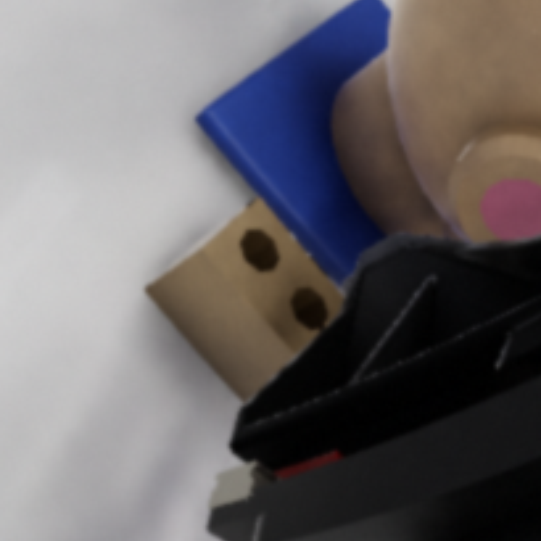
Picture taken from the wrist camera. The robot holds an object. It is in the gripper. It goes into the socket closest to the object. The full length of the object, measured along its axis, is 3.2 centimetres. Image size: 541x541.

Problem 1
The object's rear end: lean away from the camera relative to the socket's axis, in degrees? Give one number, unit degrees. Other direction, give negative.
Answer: -6
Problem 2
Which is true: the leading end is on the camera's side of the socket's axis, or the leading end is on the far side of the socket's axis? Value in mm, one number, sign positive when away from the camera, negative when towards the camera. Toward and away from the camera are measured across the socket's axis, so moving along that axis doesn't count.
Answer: -3.6
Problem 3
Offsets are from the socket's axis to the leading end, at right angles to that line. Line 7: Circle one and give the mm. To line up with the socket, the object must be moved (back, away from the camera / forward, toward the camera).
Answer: Back, away from the camera, 3.6 mm
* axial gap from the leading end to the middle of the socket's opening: 19.1 mm
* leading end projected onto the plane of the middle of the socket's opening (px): (300, 310)
